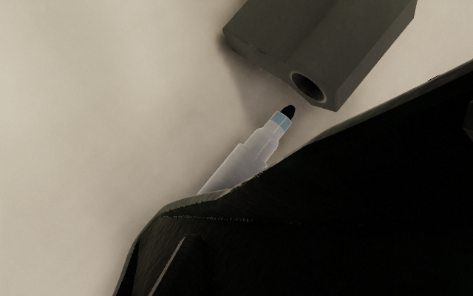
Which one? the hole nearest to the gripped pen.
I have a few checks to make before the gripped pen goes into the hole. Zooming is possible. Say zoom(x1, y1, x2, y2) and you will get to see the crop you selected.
zoom(180, 60, 350, 230)
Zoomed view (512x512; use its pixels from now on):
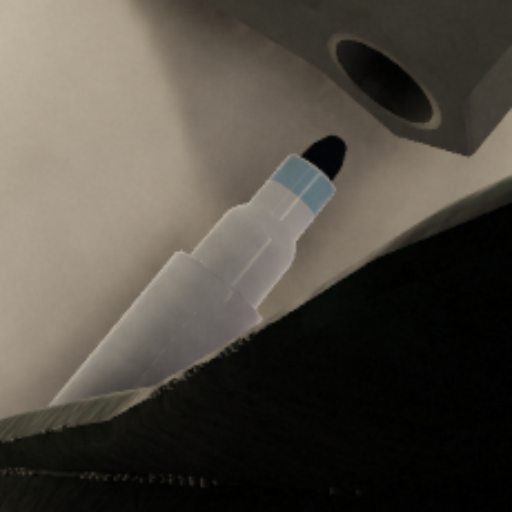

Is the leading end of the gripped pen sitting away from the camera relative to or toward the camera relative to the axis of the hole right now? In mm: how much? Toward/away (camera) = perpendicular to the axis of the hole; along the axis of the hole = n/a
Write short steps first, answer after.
Leading end at [340, 139], hole at [383, 82]
Gap along the axis ≈ 7.2 mm
Pushed straight in, it lands at [392, 76]
Its miss has a component of 10.3 px toward the camera
Scale that way ≈ 4.14 px/mm
Offset = 10.3 / 4.14 = 2.5 mm
Answer: 2.5 mm toward
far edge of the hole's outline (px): [370, 97]
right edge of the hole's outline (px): [430, 120]
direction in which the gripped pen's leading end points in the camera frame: [0.64, -0.76, 0.10]
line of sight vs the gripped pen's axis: 74 degrees
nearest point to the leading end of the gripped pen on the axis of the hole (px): [332, 143]
